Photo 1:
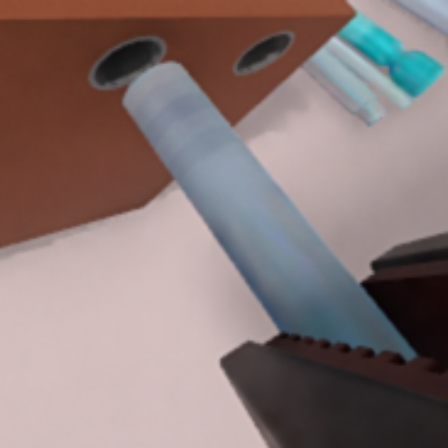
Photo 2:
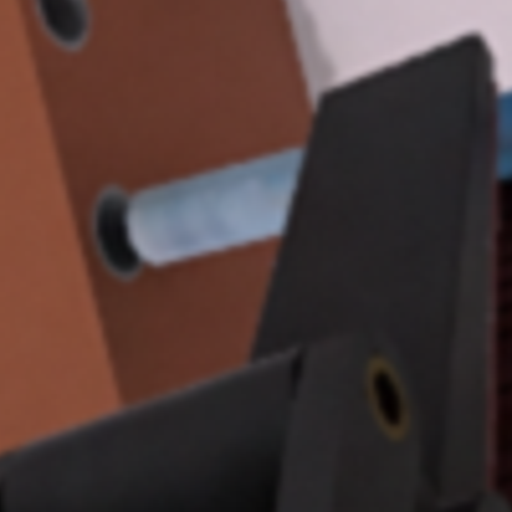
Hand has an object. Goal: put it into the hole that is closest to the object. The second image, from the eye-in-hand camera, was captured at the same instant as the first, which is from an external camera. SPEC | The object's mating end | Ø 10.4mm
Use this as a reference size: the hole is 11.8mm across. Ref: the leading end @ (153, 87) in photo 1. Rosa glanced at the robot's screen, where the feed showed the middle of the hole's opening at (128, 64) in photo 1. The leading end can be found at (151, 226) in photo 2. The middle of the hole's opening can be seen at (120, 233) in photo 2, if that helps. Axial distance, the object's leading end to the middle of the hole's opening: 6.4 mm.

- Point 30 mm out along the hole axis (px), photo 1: (221, 237)
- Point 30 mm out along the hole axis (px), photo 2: (310, 189)
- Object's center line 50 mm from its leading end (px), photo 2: (465, 144)
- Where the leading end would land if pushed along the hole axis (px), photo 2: (111, 236)
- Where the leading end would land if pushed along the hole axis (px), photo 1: (135, 54)
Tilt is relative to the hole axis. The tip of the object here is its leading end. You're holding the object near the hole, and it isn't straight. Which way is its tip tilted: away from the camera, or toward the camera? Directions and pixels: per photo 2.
away
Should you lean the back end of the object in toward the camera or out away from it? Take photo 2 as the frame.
away
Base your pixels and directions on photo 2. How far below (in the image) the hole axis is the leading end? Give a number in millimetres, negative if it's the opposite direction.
+0.2
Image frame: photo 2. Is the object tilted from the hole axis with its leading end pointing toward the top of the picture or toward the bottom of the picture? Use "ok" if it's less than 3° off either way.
ok
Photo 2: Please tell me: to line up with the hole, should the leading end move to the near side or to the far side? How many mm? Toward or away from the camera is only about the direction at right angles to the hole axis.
Far side, 2.4 mm
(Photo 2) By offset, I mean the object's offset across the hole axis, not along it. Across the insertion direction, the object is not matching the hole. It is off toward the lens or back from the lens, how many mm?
Toward the lens, 2.4 mm.
